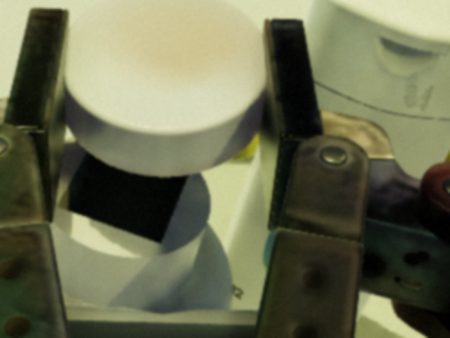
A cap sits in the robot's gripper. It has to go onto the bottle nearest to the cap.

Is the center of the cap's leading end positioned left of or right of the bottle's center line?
right
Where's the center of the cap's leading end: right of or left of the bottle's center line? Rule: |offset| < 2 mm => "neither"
right
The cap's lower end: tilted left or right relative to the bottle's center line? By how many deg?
10° right
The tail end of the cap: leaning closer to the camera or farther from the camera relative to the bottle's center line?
closer
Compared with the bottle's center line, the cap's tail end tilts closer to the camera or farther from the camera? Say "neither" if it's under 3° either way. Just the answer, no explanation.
closer
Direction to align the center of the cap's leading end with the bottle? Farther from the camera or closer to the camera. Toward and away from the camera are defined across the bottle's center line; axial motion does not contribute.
closer
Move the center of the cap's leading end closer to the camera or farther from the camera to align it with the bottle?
closer
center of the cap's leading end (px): (164, 98)
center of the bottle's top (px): (125, 189)
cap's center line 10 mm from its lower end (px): (165, 62)
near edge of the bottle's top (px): (107, 254)
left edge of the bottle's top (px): (39, 167)
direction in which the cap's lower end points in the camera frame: [-0.04, 0.70, 0.71]
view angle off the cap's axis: 44°
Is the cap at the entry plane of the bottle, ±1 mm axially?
no
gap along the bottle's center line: 16.9 mm
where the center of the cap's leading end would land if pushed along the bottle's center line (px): (148, 160)
